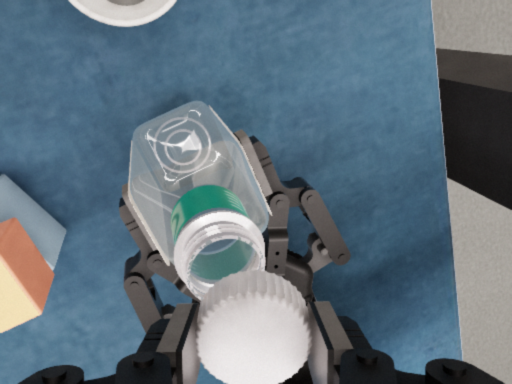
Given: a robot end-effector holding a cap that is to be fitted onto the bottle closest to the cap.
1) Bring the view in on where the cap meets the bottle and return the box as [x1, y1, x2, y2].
[150, 174, 360, 384]
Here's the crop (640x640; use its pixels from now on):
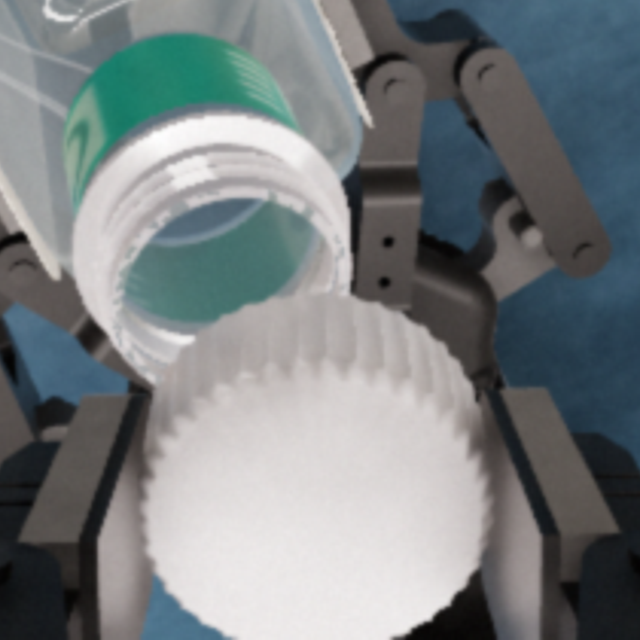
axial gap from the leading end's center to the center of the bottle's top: 25.5 mm
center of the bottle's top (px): (233, 298)
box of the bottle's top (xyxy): [110, 187, 350, 403]
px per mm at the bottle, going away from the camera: 6.9
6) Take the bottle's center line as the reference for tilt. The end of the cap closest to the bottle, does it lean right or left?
It leans right.
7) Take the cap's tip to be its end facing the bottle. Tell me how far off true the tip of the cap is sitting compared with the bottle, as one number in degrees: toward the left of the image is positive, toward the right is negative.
-12°
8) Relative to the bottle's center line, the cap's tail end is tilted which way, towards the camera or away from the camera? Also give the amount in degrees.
4° towards
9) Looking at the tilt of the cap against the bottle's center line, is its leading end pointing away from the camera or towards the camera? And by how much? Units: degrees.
4° away
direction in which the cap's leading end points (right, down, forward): [-0.01, -0.35, 0.94]
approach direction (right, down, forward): [-0.24, -0.34, 0.91]
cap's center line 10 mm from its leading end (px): (314, 496)
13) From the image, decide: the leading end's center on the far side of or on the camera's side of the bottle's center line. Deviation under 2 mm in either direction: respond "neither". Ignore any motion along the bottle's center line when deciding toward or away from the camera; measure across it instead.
far side
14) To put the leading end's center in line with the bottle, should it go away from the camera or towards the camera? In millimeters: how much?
4.6 mm towards
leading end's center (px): (314, 437)
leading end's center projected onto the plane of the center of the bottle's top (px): (267, 318)
